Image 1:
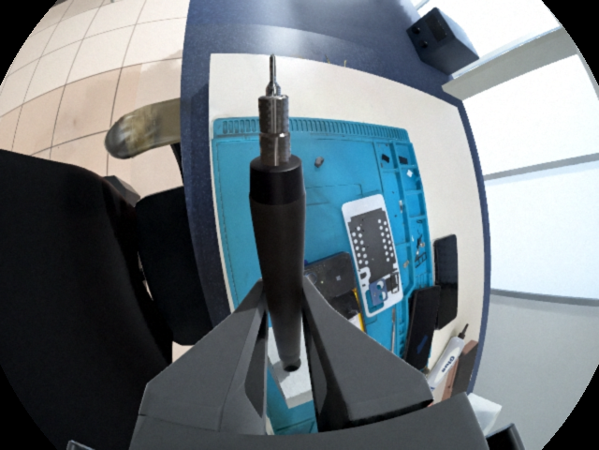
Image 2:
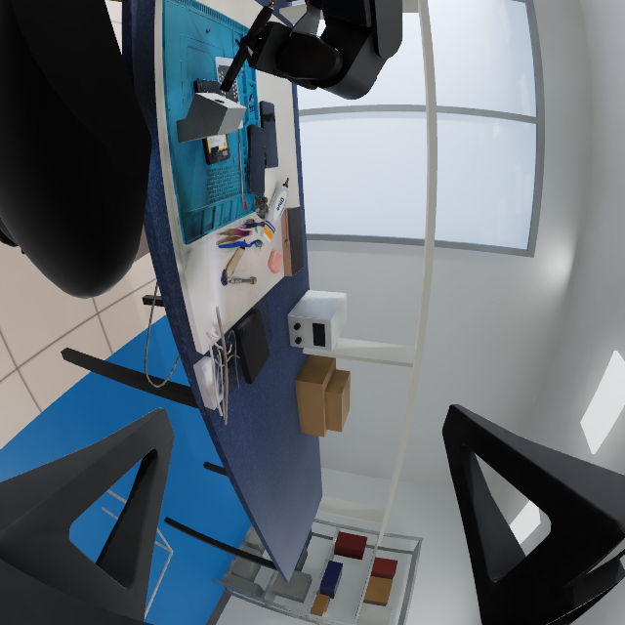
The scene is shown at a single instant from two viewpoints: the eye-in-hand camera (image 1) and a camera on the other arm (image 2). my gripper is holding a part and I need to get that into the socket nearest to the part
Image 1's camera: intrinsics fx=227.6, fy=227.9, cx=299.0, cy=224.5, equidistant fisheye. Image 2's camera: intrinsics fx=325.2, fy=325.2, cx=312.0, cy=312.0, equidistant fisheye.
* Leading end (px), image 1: (289, 354)
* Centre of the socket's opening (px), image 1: (290, 362)
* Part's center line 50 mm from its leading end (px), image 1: (286, 325)
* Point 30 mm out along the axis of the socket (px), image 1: (288, 347)
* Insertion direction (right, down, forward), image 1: [0.01, 0.83, 0.55]
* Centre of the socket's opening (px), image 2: (219, 101)
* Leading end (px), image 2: (224, 90)
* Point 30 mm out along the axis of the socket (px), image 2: (226, 83)
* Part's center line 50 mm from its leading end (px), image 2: (238, 62)
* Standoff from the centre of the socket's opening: 19.1 mm
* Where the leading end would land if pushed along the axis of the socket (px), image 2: (219, 101)
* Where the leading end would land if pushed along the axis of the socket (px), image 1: (290, 363)
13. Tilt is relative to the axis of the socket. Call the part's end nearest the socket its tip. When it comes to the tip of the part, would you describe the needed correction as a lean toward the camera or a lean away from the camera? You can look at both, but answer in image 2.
Toward
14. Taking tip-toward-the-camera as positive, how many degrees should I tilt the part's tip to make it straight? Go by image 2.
3.0 degrees
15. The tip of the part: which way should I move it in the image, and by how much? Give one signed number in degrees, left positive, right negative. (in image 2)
-3.0°
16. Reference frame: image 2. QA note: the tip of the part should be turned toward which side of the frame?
Right
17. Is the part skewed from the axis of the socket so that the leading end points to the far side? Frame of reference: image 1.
Yes
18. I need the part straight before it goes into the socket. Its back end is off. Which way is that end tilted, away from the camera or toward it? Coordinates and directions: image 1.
Toward the camera.
